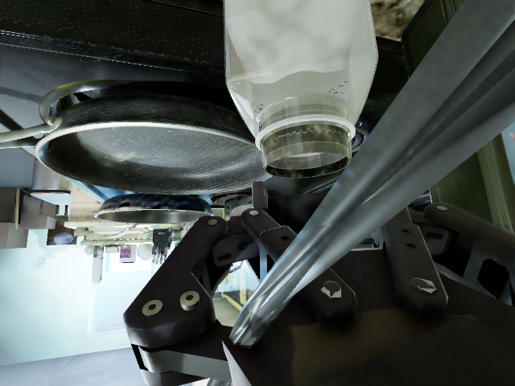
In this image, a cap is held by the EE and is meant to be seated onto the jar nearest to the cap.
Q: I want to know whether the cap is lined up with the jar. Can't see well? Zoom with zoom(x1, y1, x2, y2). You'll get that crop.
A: zoom(250, 100, 420, 270)
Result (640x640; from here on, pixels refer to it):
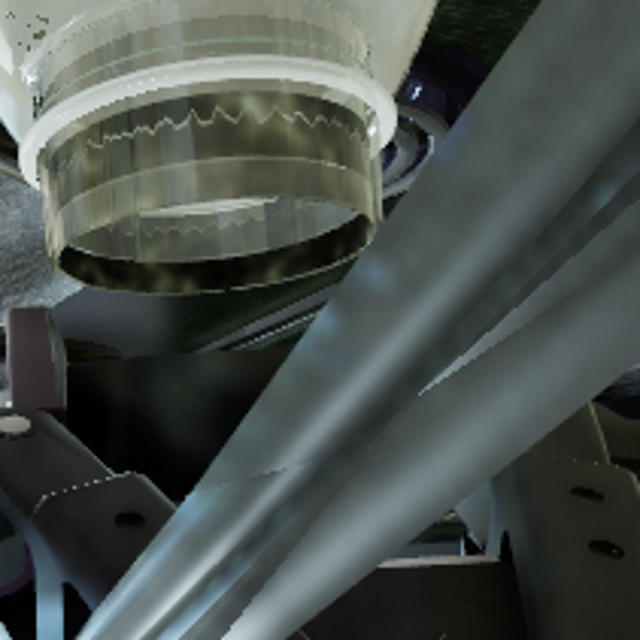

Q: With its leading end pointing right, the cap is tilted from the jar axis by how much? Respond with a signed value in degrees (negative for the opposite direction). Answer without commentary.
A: 2

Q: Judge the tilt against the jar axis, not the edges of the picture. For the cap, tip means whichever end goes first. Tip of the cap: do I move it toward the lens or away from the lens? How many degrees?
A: Away from the lens, 7°

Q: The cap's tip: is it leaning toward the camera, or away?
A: toward

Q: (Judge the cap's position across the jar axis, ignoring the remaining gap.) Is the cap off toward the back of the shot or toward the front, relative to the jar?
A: Toward the back

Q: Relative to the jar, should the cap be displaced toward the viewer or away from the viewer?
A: Toward the viewer

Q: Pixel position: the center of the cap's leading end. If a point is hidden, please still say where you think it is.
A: (223, 362)

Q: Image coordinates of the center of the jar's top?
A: (211, 252)

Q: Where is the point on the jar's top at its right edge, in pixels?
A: (384, 234)

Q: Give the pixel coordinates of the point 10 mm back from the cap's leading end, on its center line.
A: (227, 427)

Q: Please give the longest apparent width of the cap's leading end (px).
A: 369

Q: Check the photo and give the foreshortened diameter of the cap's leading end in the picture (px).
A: 21

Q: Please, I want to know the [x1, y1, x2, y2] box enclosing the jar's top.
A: [49, 194, 383, 294]

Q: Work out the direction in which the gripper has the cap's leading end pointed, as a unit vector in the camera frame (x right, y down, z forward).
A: [-0.04, -1.00, 0.08]

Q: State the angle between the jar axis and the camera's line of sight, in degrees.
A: 74

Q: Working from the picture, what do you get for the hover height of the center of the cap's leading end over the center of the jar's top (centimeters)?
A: 1.53

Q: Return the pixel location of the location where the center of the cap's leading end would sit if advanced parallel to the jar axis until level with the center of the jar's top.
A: (214, 267)

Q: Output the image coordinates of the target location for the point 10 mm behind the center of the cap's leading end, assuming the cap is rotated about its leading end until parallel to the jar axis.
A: (229, 427)
